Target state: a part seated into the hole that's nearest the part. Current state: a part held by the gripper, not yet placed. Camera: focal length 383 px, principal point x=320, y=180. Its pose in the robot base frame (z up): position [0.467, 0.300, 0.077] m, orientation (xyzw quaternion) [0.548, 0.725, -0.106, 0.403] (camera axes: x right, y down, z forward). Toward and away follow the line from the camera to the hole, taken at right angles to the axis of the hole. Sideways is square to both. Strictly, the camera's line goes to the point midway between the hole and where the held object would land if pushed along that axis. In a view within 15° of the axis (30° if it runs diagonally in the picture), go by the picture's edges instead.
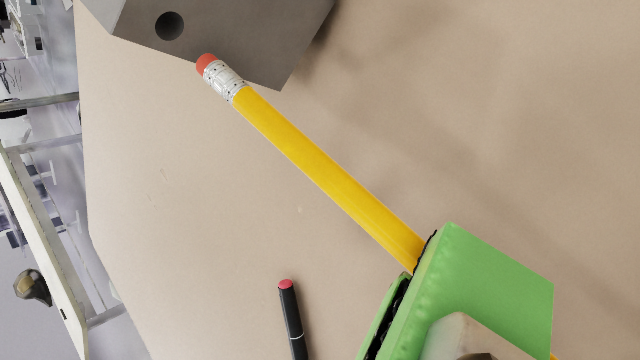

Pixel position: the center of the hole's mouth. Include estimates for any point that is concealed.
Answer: x=169, y=26

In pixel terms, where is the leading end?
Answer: x=204, y=62

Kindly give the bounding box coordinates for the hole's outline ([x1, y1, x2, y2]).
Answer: [154, 11, 184, 40]

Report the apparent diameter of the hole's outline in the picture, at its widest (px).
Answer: 30 px

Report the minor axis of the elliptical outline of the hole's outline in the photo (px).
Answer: 28 px

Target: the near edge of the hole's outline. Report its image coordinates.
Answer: x=159, y=16

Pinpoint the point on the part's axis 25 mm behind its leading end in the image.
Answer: x=263, y=116

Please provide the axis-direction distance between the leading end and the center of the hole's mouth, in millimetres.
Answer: 13.3 mm

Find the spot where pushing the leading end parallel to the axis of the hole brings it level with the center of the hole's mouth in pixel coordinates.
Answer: x=180, y=39

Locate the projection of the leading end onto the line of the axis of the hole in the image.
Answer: x=194, y=50

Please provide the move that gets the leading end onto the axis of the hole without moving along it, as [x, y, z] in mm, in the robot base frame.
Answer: [-3.7, 1.3, 3.4]

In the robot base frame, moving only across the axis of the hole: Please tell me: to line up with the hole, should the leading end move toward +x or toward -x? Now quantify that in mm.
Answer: -x, 3.7 mm

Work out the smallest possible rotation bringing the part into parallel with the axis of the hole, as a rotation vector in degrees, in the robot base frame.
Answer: [6, -2, 3]

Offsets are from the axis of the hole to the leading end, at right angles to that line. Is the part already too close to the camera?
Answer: No

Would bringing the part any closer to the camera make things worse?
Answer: No

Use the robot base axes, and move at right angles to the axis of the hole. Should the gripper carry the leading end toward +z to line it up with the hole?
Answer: yes

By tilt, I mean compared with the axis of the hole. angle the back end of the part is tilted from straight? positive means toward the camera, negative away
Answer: -7°
